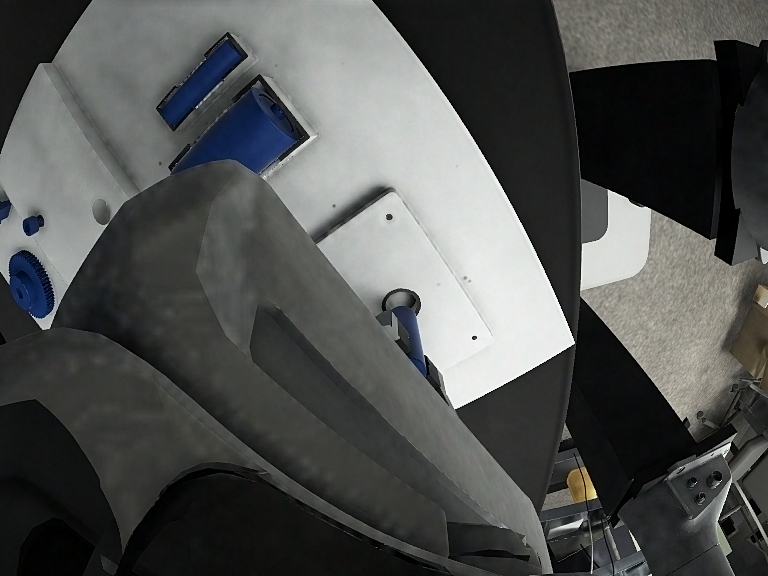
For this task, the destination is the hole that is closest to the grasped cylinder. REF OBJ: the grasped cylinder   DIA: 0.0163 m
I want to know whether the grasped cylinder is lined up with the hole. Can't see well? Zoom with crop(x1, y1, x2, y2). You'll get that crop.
crop(360, 250, 460, 350)
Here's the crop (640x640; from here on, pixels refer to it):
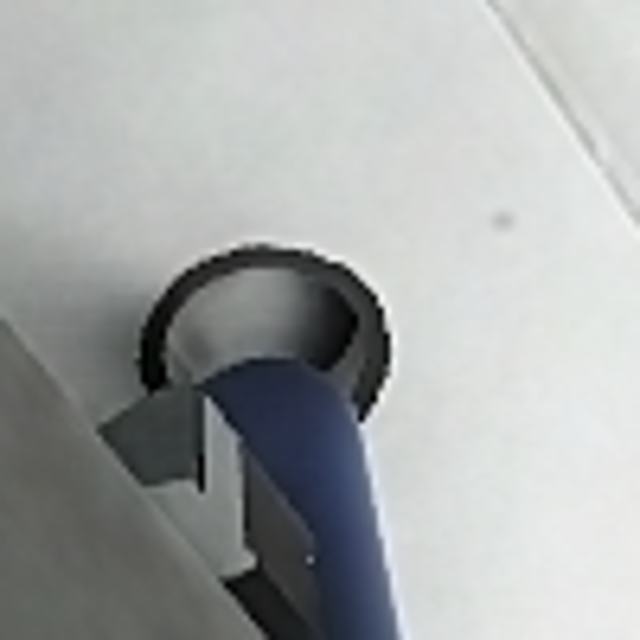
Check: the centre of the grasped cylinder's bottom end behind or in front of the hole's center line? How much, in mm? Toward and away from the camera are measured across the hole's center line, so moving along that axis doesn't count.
behind, 5 mm
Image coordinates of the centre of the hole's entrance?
[265, 356]
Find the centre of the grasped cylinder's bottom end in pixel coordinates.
[266, 440]
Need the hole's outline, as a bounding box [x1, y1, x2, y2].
[164, 267, 365, 440]
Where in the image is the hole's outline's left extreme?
[163, 365]
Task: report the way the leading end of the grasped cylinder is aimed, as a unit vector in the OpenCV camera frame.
[-0.01, -0.39, 0.92]
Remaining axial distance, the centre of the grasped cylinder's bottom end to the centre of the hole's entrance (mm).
6 mm
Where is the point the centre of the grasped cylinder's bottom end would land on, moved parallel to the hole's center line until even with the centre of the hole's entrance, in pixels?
[263, 402]
